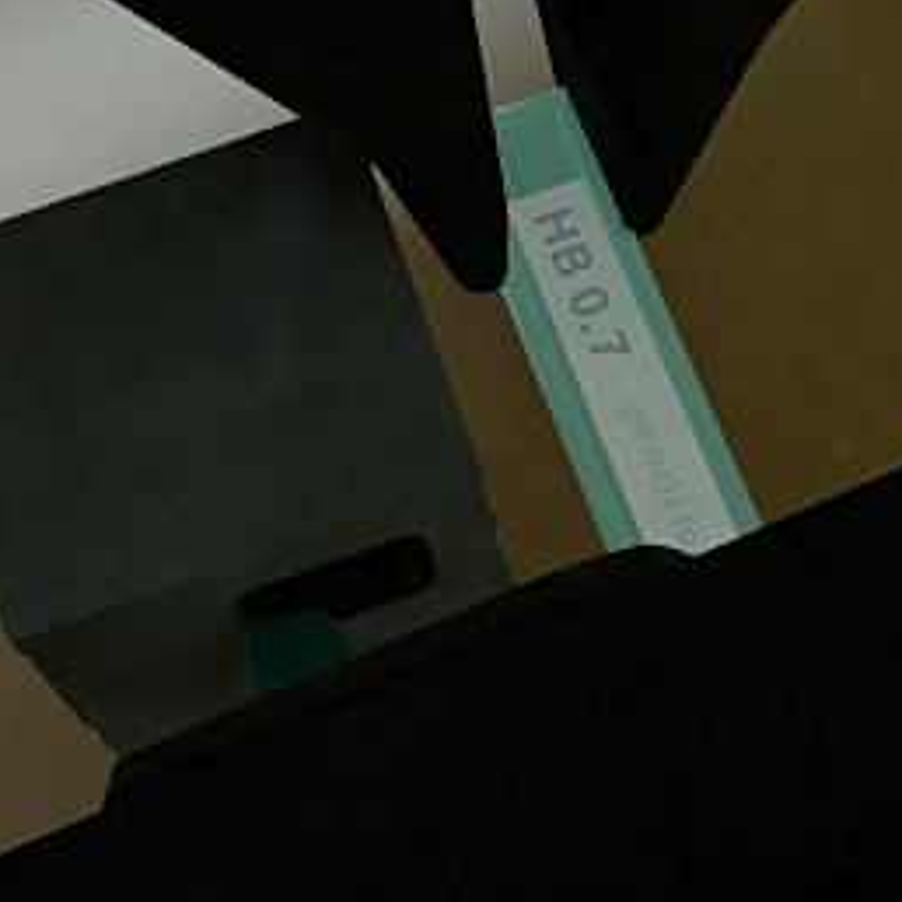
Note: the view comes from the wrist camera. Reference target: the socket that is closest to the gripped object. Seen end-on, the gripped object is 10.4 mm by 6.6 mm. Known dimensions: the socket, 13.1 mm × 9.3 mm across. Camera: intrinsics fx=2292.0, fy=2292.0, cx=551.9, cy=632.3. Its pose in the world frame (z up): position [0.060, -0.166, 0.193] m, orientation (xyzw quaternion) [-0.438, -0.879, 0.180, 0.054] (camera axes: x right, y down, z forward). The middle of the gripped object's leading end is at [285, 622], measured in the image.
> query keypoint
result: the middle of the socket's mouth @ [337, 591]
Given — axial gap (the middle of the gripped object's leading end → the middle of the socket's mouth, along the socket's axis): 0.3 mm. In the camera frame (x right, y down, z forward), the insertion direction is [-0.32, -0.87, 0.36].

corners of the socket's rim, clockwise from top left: [224, 599], [422, 529], [442, 584], [256, 650]
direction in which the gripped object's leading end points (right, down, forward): [-0.32, -0.87, 0.38]
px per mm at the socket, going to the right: 15.6
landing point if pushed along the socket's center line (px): [284, 618]
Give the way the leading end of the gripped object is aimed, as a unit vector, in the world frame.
[-0.55, -0.83, -0.01]
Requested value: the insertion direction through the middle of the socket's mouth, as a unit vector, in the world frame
[-0.55, -0.83, 0.00]
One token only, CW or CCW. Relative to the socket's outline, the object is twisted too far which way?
CW
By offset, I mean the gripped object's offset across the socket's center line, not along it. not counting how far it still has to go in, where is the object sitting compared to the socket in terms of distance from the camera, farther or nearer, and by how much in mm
farther, 1.5 mm
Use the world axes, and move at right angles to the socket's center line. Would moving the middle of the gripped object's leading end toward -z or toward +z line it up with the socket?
+z
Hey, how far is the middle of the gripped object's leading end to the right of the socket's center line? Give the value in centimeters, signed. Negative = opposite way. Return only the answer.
-0.38
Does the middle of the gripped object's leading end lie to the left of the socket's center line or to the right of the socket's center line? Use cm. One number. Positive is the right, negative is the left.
-0.38
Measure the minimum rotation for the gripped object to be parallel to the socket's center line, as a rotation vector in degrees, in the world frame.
[-1, 0, 0]
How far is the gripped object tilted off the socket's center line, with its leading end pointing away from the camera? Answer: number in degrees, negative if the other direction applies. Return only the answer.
1
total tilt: 1 degree
